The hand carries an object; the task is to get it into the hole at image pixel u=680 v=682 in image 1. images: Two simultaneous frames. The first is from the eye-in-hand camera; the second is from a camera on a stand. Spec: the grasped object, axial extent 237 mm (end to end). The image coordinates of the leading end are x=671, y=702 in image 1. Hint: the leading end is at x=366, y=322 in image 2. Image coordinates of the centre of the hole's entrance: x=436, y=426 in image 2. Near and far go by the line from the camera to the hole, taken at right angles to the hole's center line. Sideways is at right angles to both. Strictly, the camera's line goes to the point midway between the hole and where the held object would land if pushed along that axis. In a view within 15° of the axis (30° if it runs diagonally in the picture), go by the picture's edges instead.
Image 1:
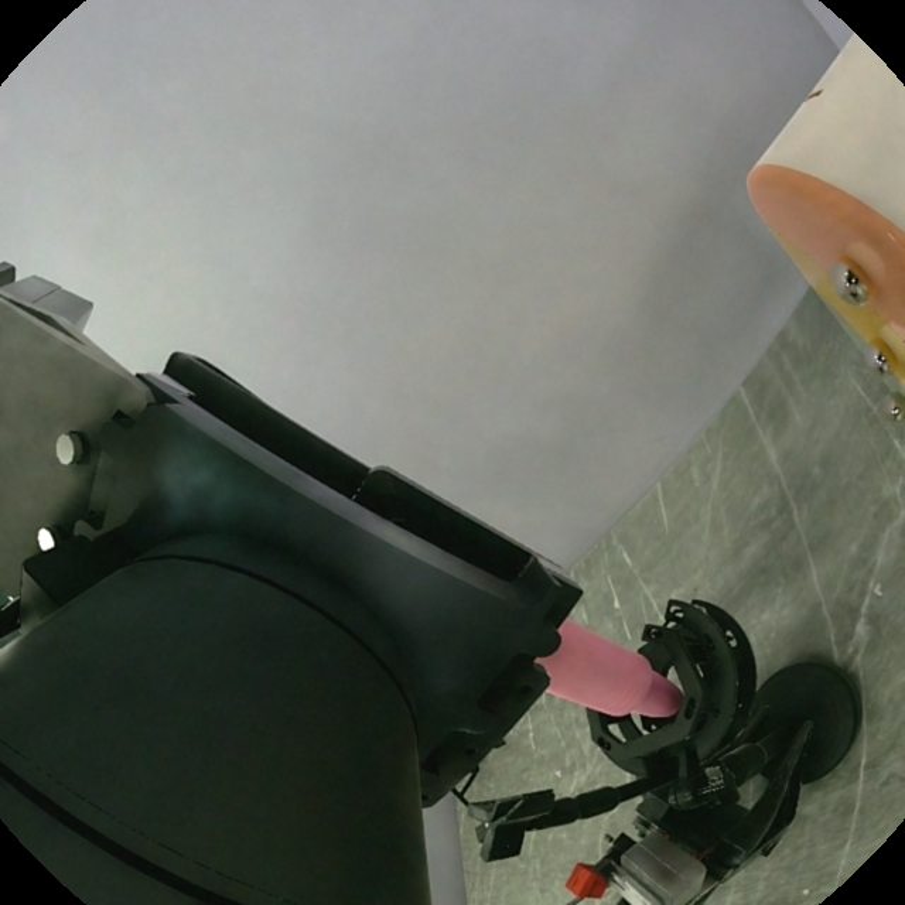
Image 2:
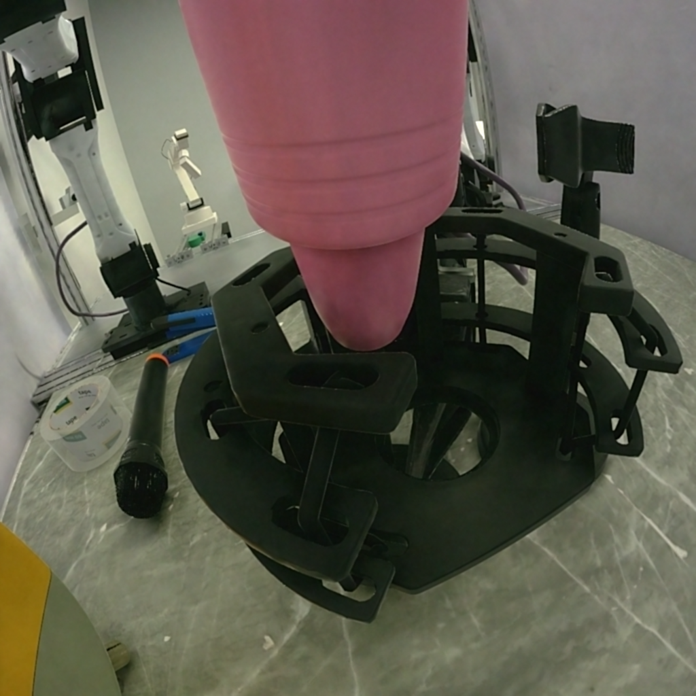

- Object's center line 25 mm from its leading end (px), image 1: x=641, y=691
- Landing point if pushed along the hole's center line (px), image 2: x=383, y=409
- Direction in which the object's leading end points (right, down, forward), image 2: [0.11, 0.55, 0.83]
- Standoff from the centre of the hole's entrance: 27.9 mm
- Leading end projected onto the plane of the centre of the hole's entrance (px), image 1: x=698, y=695
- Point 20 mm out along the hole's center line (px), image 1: x=661, y=686
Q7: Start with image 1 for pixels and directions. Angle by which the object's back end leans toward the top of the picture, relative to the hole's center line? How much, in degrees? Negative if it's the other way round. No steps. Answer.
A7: 22
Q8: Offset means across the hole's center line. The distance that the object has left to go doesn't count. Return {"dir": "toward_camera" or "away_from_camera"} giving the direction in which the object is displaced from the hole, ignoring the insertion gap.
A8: {"dir": "toward_camera"}
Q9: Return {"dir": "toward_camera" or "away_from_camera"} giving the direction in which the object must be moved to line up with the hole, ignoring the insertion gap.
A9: {"dir": "away_from_camera"}
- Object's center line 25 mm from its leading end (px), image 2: x=356, y=235
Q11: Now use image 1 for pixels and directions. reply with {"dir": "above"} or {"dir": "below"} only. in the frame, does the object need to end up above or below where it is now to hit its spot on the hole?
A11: {"dir": "above"}
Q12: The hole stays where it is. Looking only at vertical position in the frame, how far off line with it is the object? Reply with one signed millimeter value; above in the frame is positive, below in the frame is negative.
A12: -10.2 mm
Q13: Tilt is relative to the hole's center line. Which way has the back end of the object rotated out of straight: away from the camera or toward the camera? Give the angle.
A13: Away from the camera, 2°
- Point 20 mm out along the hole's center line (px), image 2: x=433, y=365
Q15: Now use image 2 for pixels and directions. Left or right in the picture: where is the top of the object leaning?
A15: Right
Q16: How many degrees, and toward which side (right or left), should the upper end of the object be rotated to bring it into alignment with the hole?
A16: 5° to the left
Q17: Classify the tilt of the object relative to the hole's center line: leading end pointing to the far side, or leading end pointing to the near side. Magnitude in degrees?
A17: 21° to the far side
